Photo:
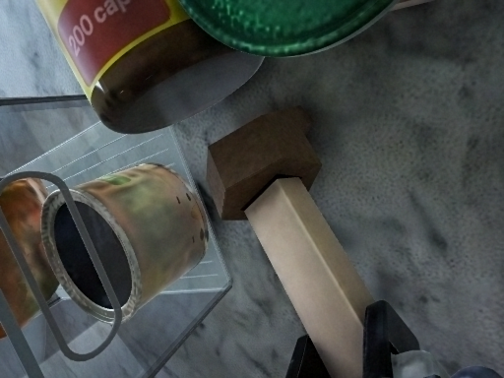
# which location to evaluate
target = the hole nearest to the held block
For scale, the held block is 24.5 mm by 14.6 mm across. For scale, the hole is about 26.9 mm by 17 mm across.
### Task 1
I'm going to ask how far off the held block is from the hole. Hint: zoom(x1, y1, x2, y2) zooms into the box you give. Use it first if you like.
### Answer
zoom(140, 68, 450, 378)
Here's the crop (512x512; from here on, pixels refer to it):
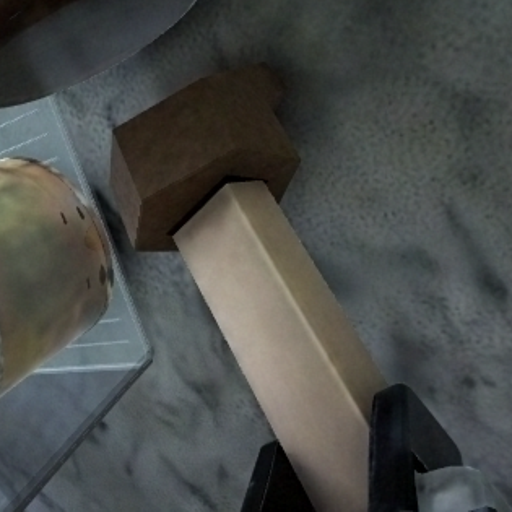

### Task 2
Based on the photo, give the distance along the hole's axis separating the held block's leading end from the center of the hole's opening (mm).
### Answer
2.0 mm

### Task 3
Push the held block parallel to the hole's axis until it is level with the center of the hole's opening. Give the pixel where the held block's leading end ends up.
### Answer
[213, 202]

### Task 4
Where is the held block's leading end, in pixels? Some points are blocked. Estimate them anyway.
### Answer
[216, 208]

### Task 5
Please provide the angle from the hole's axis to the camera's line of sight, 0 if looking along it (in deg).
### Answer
65 degrees

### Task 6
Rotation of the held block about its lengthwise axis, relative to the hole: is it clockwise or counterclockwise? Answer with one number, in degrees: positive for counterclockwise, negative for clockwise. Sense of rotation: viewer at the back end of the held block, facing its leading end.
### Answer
3

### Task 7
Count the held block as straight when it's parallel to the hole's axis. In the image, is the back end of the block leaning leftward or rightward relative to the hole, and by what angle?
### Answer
Rightward, 4°

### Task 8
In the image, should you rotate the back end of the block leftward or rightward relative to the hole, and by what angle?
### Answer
Leftward, 4°

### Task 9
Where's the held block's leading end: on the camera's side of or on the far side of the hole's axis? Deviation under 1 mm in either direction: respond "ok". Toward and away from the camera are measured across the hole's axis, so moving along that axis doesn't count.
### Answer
camera's side

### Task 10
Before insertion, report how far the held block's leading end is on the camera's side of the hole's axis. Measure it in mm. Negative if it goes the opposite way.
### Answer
4.0

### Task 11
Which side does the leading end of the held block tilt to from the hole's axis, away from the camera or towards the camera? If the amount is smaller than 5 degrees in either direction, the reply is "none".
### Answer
towards

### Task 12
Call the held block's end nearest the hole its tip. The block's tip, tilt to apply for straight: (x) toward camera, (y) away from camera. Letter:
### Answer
y

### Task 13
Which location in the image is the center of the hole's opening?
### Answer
[216, 207]

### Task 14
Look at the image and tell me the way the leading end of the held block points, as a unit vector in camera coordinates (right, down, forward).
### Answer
[-0.45, -0.82, 0.36]

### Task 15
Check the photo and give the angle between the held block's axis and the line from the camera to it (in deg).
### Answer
71 degrees

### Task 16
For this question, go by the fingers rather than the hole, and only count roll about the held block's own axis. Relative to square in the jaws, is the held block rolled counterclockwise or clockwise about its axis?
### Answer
counterclockwise
